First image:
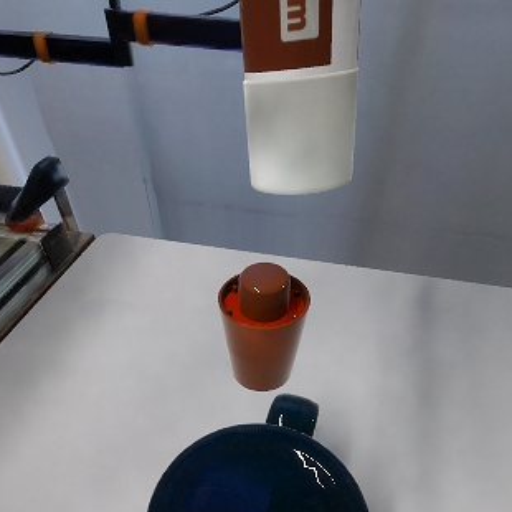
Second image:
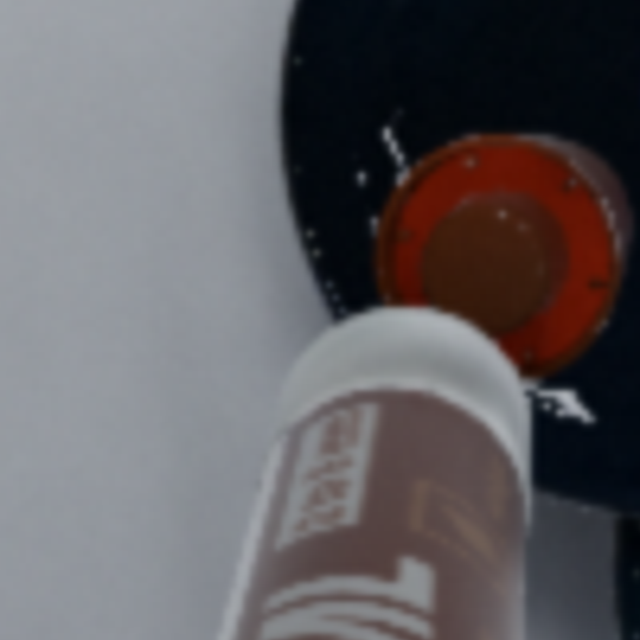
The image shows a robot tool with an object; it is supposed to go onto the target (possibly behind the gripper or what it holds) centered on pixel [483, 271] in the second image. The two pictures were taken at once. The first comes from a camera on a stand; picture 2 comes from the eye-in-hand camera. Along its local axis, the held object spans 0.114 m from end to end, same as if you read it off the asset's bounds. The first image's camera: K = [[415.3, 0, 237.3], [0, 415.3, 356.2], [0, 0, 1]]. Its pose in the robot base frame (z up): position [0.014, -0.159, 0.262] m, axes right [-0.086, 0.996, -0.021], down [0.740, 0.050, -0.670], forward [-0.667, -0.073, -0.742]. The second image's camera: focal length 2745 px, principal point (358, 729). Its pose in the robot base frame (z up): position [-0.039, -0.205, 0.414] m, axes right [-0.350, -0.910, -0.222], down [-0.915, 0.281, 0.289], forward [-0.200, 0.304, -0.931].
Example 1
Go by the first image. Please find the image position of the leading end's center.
(300, 180)
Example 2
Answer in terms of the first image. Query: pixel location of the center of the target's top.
(264, 275)
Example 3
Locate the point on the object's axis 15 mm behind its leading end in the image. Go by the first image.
(299, 80)
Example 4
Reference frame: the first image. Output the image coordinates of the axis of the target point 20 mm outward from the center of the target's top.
(267, 173)
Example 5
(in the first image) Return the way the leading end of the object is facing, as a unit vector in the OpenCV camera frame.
[0.10, 0.80, 0.59]
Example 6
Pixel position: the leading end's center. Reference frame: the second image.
(404, 427)
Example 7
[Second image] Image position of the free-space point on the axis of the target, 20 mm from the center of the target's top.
(430, 311)
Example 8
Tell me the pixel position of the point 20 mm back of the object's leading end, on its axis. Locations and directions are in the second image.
(389, 532)
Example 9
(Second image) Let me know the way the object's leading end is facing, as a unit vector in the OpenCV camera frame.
[0.06, -0.43, 0.90]
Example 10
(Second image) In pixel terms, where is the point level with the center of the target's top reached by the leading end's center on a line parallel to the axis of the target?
(446, 389)
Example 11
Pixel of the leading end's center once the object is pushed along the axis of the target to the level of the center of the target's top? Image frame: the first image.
(293, 254)
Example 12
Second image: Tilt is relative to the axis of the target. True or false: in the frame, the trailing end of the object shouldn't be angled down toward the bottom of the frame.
True
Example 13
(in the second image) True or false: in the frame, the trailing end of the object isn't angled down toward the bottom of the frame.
False
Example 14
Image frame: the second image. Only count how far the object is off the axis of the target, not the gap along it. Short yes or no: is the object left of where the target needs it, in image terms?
Yes
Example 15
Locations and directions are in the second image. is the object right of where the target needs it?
no
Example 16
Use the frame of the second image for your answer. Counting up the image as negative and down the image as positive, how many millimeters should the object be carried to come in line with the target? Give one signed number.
-8.9 mm
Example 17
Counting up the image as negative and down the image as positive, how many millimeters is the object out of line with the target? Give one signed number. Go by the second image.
+8.9 mm
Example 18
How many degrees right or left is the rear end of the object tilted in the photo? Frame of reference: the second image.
9.0° right.
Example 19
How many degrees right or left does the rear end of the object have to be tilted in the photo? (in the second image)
9.0° left.
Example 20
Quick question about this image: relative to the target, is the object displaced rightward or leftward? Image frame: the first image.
It's displaced rightward.
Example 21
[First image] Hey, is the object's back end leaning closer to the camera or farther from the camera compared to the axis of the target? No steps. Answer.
Farther
